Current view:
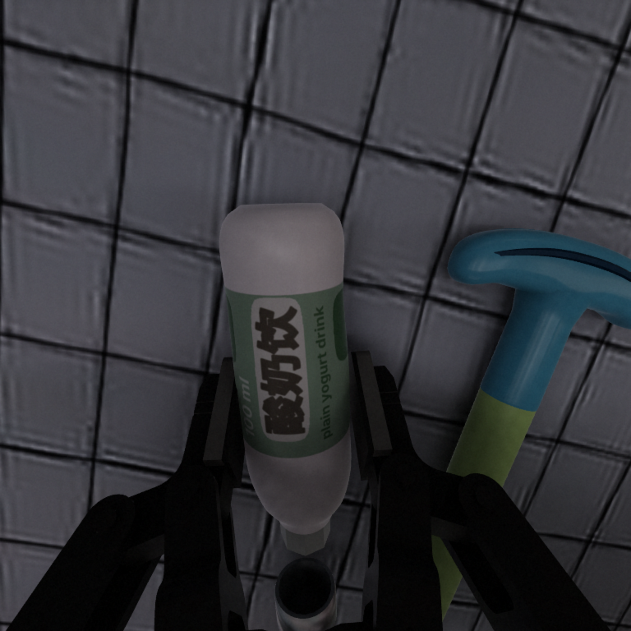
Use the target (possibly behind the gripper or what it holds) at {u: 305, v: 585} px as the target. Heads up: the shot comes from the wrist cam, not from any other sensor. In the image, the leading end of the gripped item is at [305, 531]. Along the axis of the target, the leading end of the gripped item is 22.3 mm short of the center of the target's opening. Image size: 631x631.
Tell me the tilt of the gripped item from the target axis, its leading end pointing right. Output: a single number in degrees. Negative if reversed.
-0.6
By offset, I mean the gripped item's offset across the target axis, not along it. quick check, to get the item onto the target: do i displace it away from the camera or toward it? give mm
toward the camera, 4.3 mm
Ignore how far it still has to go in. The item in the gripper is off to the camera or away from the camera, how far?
Away from the camera, 4.3 mm.
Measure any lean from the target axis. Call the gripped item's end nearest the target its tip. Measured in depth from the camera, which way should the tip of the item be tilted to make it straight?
Toward the camera
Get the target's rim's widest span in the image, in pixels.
55
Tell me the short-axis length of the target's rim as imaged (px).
50
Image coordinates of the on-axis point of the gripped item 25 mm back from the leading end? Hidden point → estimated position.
[302, 483]
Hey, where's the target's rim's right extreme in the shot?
[331, 581]
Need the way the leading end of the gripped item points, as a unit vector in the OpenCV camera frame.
[0.04, 0.95, 0.32]
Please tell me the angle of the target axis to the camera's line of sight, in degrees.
37.9
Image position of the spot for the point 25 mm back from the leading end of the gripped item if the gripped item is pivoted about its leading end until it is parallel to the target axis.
[301, 478]
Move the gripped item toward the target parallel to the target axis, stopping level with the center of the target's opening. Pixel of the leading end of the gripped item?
[309, 574]
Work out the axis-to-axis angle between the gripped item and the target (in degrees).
5.4
